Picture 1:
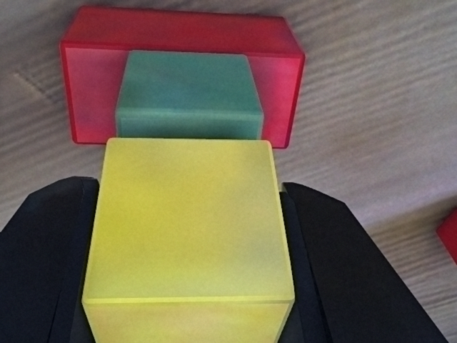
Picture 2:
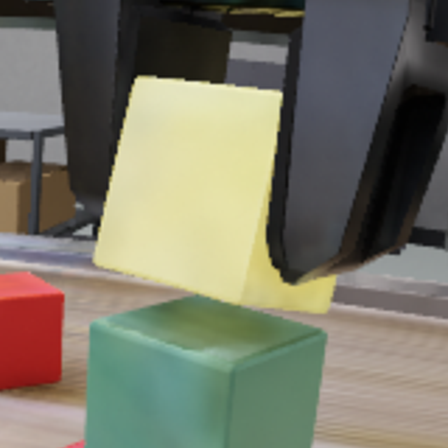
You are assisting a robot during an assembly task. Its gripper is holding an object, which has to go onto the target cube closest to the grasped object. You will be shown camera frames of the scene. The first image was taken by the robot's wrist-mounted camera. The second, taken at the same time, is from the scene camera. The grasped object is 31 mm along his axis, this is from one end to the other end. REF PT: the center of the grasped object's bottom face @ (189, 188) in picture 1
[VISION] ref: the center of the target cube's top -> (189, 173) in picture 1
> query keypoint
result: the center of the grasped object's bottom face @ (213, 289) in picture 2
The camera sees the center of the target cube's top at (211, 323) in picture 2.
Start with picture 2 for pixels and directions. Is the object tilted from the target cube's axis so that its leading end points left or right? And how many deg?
7° left

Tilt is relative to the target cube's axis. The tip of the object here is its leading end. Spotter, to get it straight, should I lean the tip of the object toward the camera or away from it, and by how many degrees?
Away from the camera, 10°

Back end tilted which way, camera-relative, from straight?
Away from the camera.

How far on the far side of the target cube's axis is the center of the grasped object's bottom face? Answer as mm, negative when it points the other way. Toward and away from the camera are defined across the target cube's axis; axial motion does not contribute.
-0.6

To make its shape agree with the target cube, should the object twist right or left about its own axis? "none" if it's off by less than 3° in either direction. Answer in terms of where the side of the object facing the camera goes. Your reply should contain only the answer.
none

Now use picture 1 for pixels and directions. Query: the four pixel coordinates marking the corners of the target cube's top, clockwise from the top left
(113, 109), (266, 113), (250, 224), (122, 225)

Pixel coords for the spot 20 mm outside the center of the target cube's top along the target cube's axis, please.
(190, 242)

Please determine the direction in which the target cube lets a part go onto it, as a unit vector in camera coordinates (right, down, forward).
[-0.08, -0.60, 0.80]

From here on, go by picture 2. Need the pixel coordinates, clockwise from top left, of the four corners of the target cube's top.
(86, 318), (196, 291), (331, 329), (232, 365)

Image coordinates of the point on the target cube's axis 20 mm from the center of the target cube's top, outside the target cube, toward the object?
(223, 203)

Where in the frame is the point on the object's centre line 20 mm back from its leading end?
(241, 169)

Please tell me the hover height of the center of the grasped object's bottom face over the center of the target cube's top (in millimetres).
5.9

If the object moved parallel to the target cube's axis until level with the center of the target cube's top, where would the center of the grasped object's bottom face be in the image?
(210, 324)

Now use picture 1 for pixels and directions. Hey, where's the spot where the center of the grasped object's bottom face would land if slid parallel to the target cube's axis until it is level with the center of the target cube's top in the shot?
(188, 171)
